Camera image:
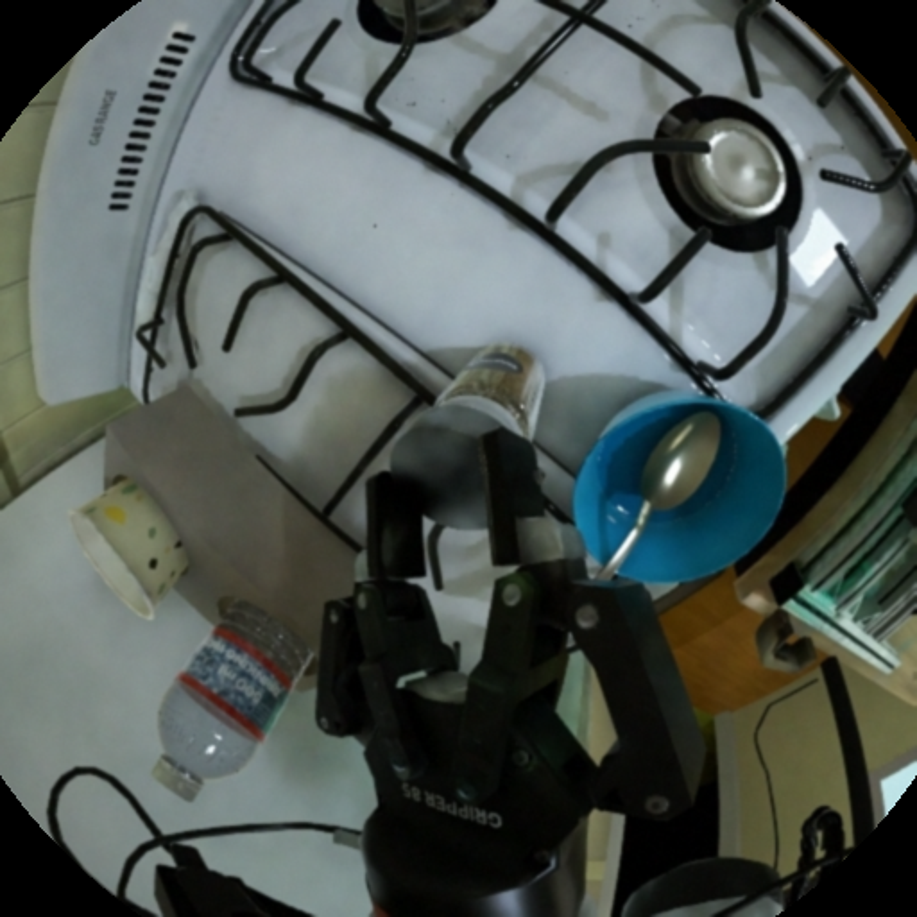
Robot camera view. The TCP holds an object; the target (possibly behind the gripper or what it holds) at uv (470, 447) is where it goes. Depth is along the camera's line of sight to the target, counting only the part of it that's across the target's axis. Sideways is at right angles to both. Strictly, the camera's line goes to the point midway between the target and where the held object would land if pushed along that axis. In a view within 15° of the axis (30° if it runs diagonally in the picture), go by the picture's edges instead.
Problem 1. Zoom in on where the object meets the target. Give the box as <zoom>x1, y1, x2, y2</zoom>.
<zoom>360, 380, 540, 560</zoom>
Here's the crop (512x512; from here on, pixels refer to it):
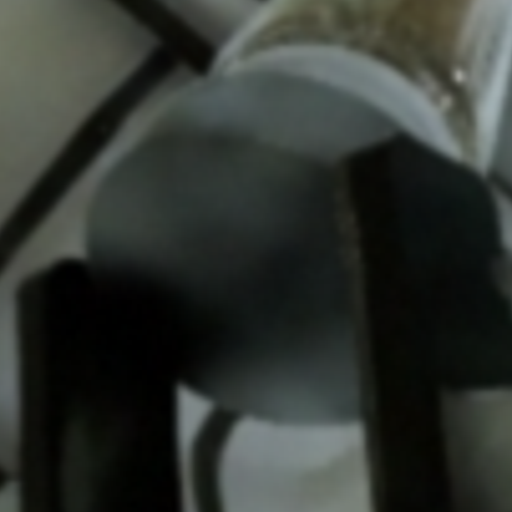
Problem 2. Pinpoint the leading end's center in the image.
(293, 225)
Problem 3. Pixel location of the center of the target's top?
(313, 193)
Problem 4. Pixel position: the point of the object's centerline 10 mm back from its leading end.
(266, 276)
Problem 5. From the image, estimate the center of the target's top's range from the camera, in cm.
14.3 cm
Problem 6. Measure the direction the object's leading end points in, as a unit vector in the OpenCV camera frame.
[0.32, -0.60, 0.73]
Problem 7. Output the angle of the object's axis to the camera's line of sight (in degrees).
43
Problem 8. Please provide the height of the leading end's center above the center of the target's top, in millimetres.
9
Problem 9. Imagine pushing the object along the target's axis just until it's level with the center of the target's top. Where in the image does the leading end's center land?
(311, 191)
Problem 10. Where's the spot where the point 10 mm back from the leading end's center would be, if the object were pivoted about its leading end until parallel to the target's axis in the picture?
(271, 267)
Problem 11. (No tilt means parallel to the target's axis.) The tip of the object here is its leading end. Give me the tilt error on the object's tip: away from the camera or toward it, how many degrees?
Toward the camera, 9°
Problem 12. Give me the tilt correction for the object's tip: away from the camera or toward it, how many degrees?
Away from the camera, 9°
